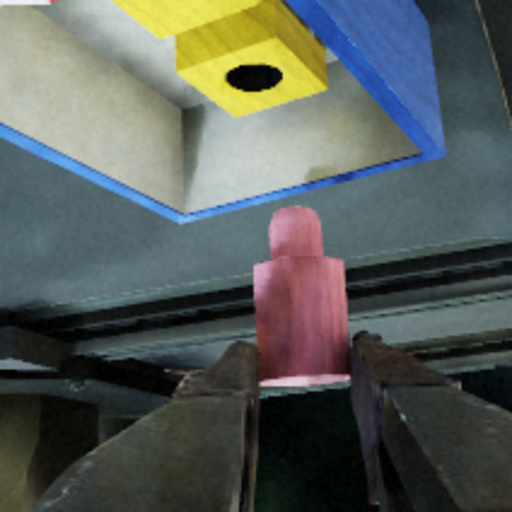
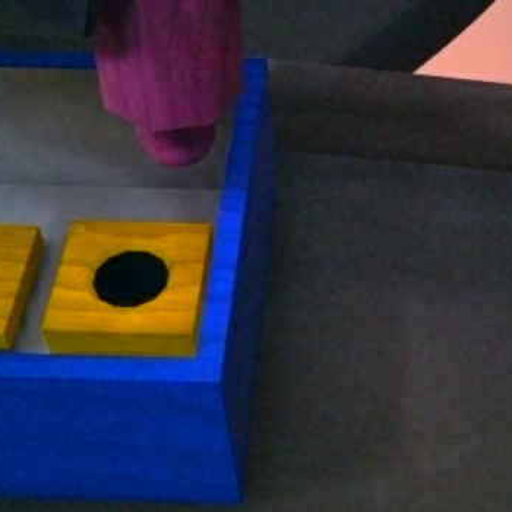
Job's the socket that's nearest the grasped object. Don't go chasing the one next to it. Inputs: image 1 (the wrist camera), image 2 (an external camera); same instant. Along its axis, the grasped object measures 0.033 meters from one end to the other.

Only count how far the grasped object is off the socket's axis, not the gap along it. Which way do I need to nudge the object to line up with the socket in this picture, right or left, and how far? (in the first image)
Left, 6.0 mm

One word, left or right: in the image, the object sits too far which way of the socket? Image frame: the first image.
right

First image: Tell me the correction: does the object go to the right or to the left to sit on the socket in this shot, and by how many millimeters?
To the left, 6.0 millimeters

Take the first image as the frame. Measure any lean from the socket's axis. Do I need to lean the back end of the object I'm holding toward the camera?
Yes.

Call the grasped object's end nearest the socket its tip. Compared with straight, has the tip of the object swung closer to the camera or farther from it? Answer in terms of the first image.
closer

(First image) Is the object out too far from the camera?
Yes

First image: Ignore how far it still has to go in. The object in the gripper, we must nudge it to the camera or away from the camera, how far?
To the camera, 8.6 mm.

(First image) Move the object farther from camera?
No
